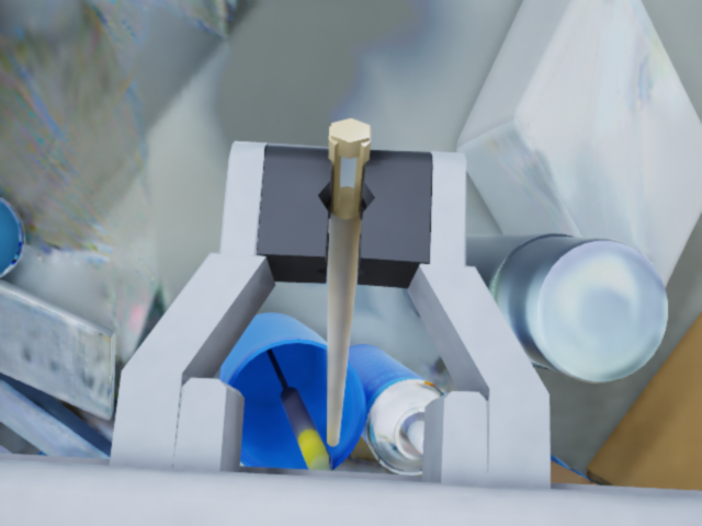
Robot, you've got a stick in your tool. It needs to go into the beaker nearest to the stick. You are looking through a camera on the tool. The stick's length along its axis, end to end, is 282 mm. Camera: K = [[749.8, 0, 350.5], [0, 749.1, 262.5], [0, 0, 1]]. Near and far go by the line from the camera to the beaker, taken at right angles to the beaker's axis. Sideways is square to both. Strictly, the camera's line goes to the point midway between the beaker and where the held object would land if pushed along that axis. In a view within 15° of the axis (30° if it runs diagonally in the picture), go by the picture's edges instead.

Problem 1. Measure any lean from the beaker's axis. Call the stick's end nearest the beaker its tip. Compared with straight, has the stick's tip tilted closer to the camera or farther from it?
Farther from the camera.
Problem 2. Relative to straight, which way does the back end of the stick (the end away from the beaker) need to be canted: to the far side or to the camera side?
Far side
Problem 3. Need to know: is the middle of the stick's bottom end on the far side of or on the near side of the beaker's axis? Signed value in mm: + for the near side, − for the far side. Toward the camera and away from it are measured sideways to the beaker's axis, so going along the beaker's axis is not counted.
-15.9
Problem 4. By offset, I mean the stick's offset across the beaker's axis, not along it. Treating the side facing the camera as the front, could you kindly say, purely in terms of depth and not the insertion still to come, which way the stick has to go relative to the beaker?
Toward the front
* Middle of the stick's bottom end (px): (333, 440)
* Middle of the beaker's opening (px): (295, 411)
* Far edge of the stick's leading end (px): (336, 445)
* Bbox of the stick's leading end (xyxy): [326, 434, 339, 446]
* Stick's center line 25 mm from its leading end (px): (333, 432)
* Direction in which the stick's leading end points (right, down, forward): [-0.03, 0.37, 0.93]
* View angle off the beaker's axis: 15°
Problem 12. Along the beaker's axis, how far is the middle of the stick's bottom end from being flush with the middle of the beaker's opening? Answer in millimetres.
Hard to tell when looking along the axis: about 3 to 43 mm. A side view would help.
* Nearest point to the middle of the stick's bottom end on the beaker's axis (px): (300, 422)
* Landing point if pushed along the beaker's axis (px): (325, 428)
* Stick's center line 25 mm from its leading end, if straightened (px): (342, 455)
